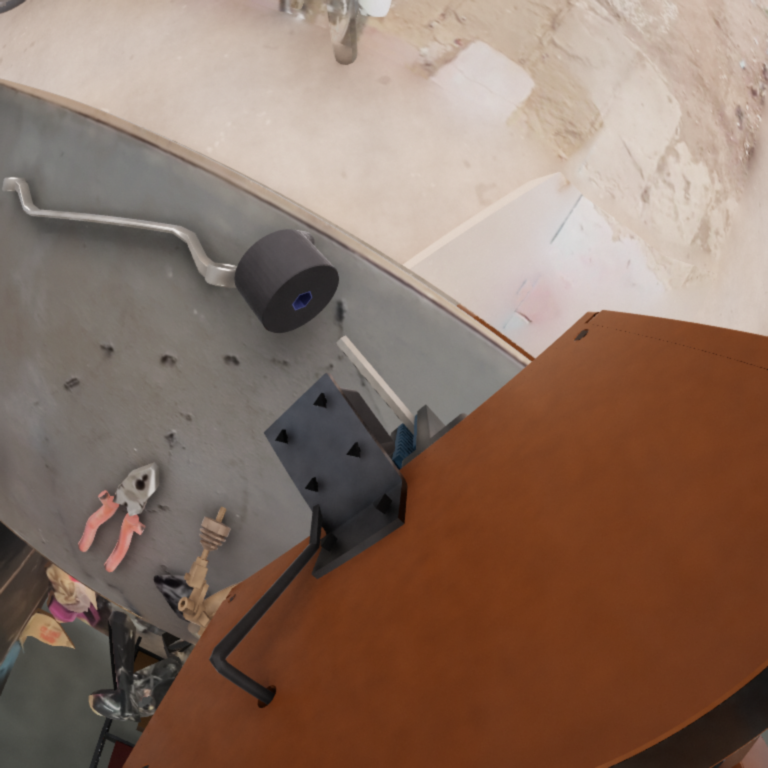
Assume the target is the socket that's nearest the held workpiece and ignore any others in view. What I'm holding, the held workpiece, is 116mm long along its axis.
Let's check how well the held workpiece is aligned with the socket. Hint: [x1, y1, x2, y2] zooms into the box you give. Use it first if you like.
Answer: [260, 270, 410, 420]
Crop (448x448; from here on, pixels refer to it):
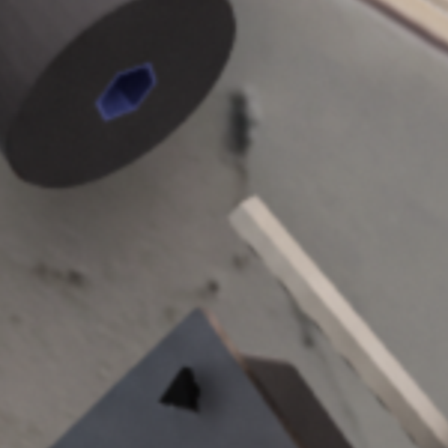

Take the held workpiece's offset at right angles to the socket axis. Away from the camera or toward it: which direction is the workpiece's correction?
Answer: Toward the camera.

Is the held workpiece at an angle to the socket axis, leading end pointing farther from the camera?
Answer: no

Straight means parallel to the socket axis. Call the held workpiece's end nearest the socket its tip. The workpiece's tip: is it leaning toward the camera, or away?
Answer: toward

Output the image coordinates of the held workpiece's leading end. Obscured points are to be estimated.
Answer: [241, 208]

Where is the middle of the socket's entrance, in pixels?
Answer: [126, 92]

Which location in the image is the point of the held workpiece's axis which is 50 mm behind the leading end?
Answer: [431, 429]

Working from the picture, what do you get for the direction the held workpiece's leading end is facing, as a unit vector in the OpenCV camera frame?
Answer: [-0.65, -0.76, 0.06]

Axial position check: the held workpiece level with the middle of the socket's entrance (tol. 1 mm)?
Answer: no

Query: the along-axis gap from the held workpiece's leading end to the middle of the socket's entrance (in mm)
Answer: 30.4 mm

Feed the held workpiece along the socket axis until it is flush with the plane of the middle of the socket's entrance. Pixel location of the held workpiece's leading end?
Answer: [143, 91]

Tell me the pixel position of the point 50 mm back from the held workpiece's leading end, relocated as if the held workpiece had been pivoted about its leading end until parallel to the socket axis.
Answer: [427, 430]

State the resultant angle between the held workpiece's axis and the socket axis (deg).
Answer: 9 degrees
